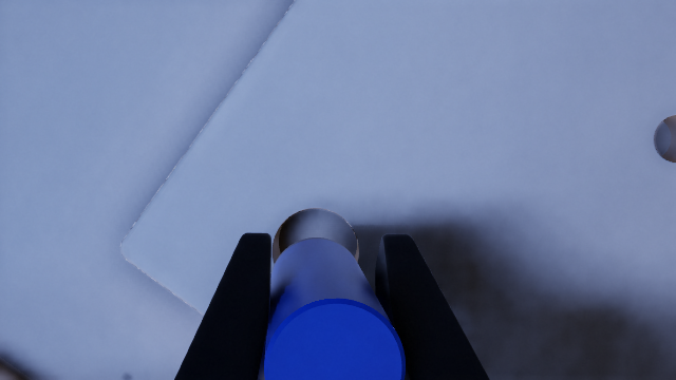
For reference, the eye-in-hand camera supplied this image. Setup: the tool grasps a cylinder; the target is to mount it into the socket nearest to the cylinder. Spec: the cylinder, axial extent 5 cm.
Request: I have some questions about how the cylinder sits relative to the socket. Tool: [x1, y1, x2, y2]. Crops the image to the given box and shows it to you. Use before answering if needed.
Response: [220, 130, 470, 380]
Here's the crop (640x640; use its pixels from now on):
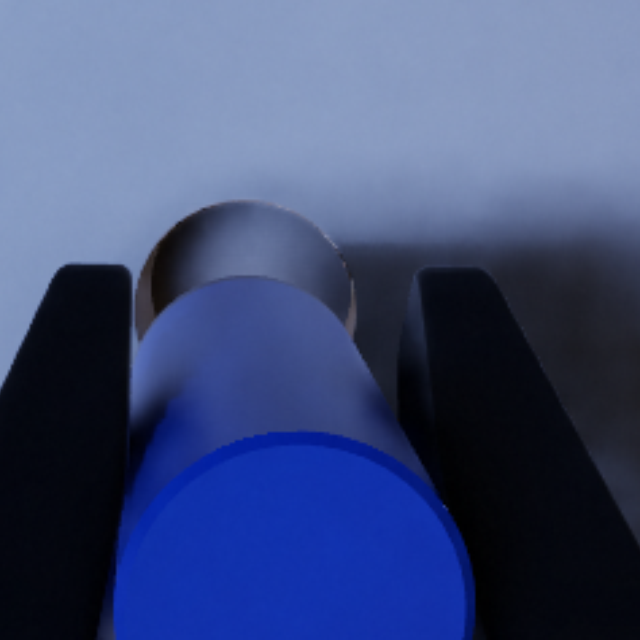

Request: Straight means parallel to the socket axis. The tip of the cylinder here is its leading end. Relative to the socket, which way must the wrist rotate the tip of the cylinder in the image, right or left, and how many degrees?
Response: Right, 4.6 degrees

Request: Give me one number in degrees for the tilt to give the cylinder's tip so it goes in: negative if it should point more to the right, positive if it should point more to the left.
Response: -4.6°

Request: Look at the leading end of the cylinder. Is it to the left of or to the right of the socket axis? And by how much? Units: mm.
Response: 0.7 mm right

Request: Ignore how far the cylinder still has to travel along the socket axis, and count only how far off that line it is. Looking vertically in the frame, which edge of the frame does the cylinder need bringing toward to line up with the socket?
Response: The top edge

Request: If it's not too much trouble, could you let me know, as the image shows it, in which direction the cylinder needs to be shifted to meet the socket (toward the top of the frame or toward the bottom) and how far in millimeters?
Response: Toward the top of the frame, 3.3 mm

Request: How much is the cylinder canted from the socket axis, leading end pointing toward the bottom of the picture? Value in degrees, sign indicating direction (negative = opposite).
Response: -0.4

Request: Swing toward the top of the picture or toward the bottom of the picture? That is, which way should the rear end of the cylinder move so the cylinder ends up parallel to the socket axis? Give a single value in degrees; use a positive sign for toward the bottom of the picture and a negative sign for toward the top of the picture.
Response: -0.4

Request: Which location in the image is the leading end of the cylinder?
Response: (246, 389)

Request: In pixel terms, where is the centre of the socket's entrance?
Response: (245, 311)

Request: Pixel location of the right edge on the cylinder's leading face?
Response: (362, 388)

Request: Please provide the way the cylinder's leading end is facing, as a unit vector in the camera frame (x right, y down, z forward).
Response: [-0.07, -0.08, 0.99]

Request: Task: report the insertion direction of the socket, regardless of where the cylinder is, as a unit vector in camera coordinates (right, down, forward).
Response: [0.01, -0.07, 1.00]

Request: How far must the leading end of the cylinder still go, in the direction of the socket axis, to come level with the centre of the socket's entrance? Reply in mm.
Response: Can't tell exactly from nearly end-on: probably 1 to 17 mm. A look from the side would settle it.

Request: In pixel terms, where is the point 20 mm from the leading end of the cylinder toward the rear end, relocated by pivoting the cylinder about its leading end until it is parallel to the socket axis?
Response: (233, 453)

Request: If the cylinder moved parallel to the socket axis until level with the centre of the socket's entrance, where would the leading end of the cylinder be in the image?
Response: (253, 354)
